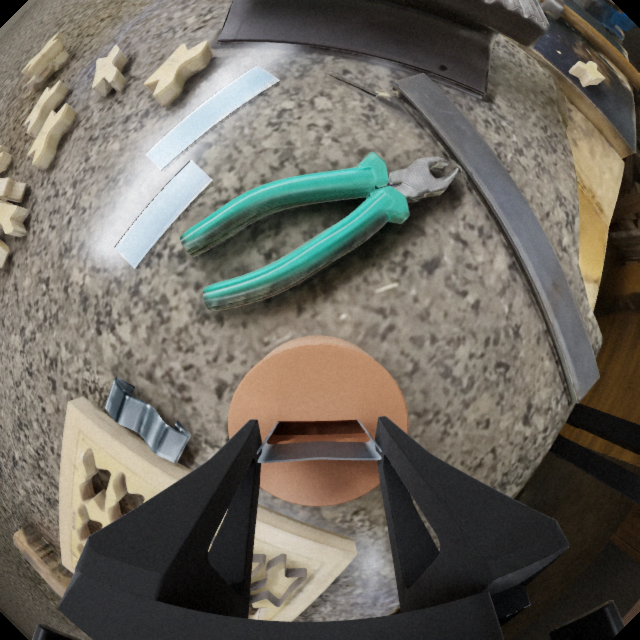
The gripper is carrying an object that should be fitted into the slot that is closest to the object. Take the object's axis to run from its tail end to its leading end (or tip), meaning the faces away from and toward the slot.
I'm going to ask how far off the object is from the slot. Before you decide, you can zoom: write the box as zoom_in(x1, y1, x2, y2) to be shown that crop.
zoom_in(200, 370, 390, 560)
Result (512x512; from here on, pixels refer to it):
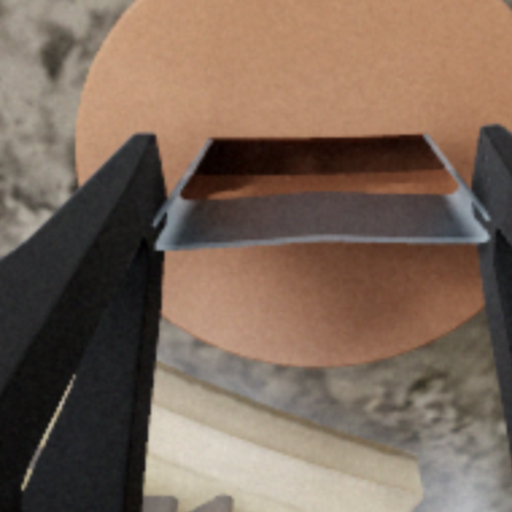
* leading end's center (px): (318, 171)
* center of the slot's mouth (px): (318, 173)
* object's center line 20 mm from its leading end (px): (320, 206)
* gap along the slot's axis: 3 mm
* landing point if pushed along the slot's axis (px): (318, 163)
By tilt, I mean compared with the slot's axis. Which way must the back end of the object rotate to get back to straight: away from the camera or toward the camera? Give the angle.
Away from the camera, 9°
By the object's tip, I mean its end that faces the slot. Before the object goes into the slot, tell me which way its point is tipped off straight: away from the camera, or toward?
Away
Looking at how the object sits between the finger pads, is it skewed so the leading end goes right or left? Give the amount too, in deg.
0°
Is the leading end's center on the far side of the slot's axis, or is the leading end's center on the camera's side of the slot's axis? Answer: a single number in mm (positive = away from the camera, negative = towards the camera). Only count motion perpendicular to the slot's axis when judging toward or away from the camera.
-2
